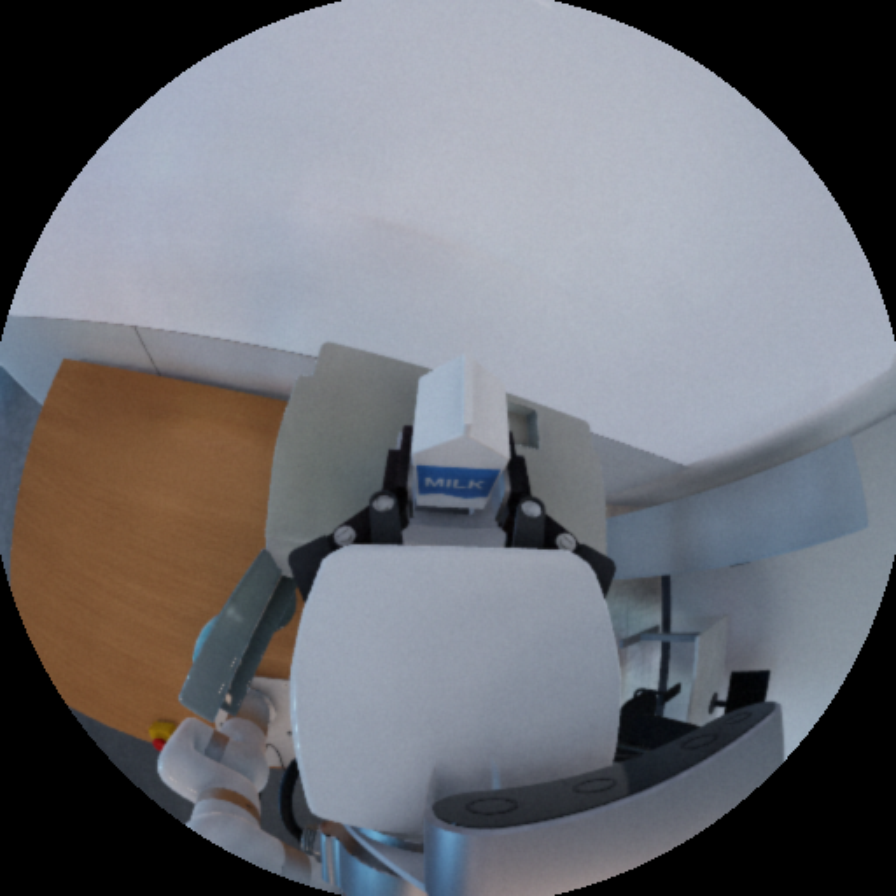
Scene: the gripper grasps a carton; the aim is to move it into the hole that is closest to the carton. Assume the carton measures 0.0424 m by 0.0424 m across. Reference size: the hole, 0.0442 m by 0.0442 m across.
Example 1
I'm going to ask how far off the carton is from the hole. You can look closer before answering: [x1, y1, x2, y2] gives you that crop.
[330, 320, 560, 550]
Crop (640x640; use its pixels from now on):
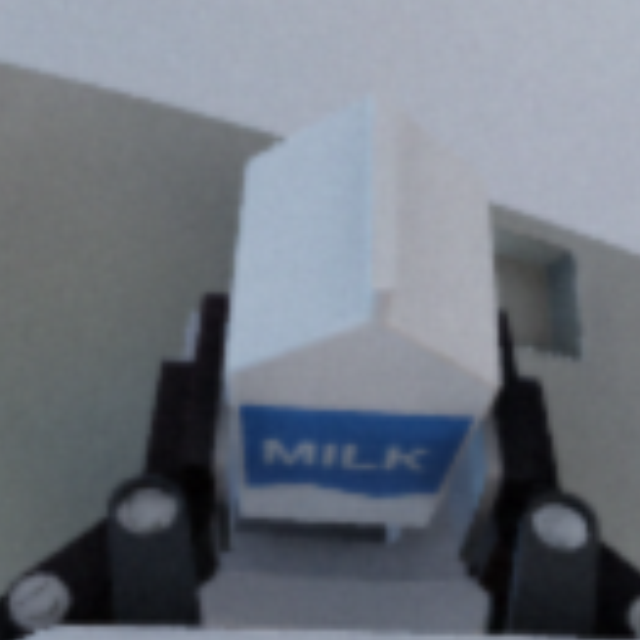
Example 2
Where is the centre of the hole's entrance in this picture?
(310, 453)
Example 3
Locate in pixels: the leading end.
(337, 437)
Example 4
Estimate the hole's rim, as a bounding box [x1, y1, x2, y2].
[210, 369, 400, 543]
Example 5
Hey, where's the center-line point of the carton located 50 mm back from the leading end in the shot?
(355, 332)
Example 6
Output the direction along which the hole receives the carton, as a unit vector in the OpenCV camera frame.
[-0.05, 0.53, 0.85]
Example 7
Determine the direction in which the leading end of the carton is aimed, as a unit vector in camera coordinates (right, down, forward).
[-0.05, 0.46, 0.88]
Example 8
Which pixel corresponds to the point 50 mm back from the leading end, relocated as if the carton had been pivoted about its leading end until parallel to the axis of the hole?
(354, 314)
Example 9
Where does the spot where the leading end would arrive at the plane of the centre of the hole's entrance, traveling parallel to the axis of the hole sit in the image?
(334, 457)
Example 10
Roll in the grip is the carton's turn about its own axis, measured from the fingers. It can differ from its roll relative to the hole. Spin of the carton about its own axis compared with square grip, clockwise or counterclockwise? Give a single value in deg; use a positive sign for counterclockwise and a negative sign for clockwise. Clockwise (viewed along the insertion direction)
-1
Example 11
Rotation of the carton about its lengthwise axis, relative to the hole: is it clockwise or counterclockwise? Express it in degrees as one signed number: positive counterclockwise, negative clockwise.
1
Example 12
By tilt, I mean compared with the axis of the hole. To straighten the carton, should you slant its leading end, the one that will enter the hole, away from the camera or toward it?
toward
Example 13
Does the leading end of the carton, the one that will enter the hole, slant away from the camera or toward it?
away
